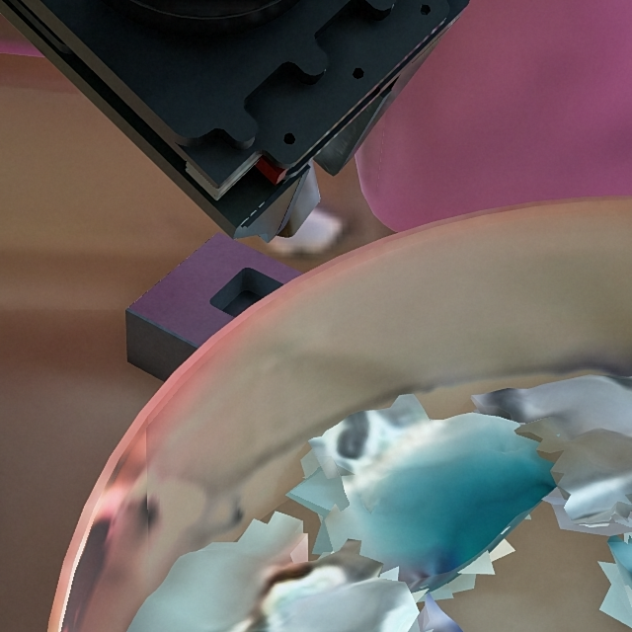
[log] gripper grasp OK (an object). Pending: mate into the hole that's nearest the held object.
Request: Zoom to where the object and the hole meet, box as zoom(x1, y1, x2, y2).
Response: zoom(170, 150, 410, 390)
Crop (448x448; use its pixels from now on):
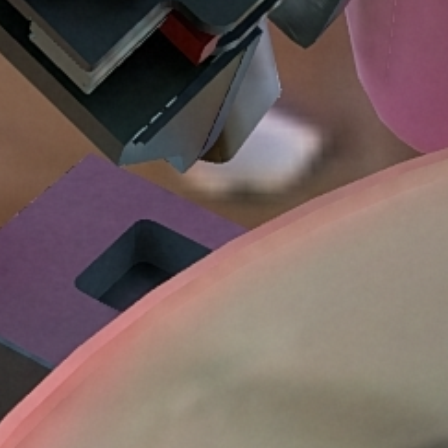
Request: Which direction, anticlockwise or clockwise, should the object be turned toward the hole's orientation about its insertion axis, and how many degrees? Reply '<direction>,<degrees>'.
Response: clockwise,3
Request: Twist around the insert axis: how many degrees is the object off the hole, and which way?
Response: 3°, counterclockwise
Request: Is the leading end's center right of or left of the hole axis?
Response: right
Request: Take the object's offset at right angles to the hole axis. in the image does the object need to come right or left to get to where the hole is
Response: left
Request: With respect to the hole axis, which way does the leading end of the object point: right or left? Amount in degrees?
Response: right, 13°
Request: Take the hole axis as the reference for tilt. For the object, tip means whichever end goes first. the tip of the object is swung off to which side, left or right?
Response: right
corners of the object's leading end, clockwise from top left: (165, 64), (293, 89), (225, 165), (95, 137)
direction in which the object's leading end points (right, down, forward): [0.16, 0.77, 0.62]
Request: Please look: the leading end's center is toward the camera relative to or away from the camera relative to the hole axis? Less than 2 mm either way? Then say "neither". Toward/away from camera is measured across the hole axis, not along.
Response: neither
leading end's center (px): (194, 113)
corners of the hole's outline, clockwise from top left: (65, 284), (143, 215), (265, 276), (189, 348)
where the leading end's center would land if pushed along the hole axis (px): (184, 283)
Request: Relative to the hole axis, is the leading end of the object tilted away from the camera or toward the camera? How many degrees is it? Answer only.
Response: toward, 4°
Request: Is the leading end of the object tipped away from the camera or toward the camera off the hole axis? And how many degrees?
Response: toward, 4°
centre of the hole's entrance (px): (166, 280)
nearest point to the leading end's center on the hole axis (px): (174, 110)
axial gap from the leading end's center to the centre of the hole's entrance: 33.4 mm
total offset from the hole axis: 2.9 mm
